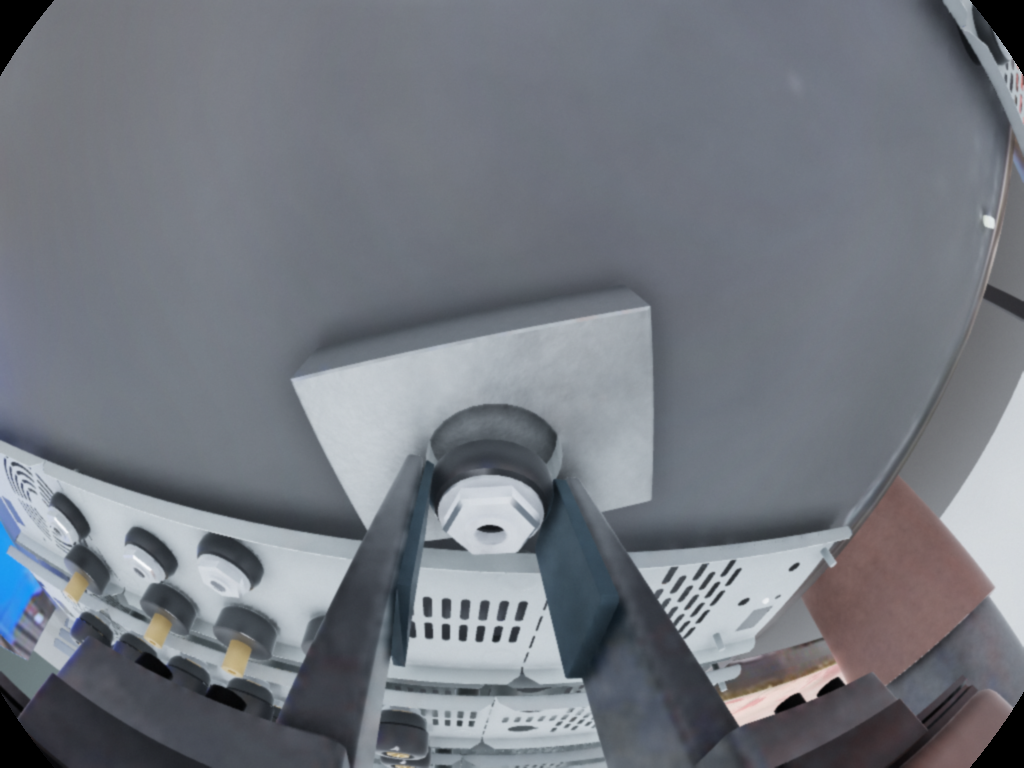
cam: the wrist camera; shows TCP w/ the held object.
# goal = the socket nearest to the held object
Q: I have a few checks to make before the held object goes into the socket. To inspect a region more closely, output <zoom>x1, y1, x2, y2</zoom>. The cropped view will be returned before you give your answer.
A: <zoom>350, 330, 590, 570</zoom>
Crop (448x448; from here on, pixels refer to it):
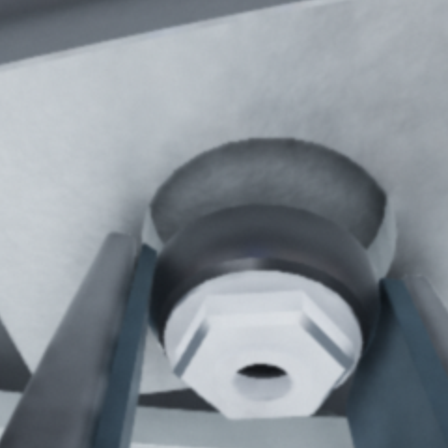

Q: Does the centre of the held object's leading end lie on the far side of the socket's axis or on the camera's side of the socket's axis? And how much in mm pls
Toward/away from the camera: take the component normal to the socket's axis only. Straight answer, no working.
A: far side, 4.7 mm

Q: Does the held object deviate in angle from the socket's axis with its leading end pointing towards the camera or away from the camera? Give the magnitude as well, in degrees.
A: towards, 1 deg
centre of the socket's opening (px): (269, 247)
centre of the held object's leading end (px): (264, 294)
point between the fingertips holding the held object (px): (257, 333)
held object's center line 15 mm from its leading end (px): (262, 382)
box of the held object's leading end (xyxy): [150, 204, 377, 368]
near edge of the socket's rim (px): (266, 136)
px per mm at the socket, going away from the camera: 6.0
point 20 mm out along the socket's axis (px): (274, 359)
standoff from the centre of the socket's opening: 4.0 mm
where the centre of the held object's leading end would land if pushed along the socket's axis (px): (263, 274)
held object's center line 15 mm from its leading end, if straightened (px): (267, 380)
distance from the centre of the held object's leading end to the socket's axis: 4.8 mm
